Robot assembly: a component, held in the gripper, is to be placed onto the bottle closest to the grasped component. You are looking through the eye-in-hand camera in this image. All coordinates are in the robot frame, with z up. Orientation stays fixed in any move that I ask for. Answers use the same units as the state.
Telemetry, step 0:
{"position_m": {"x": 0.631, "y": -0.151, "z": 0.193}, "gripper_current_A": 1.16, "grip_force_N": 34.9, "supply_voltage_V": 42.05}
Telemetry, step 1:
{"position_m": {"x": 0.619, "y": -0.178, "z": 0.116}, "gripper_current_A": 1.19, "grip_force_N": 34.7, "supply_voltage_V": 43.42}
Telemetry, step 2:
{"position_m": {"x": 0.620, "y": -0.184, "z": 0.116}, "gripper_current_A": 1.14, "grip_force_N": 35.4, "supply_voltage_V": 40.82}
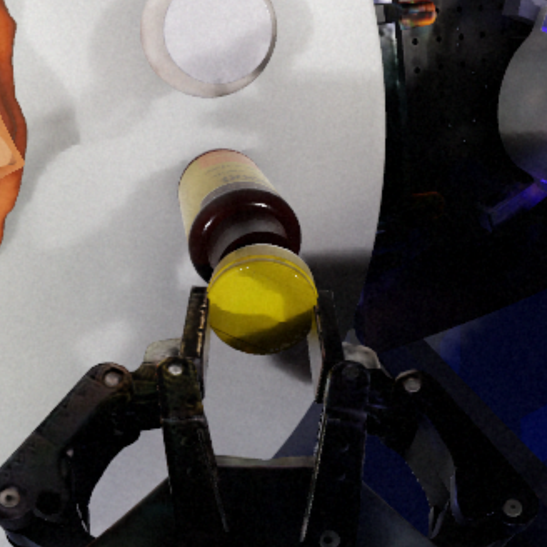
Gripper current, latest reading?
1.14 A

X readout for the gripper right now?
0.620

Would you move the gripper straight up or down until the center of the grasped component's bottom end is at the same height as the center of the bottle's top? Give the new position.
{"x": 0.620, "y": -0.184, "z": 0.109}
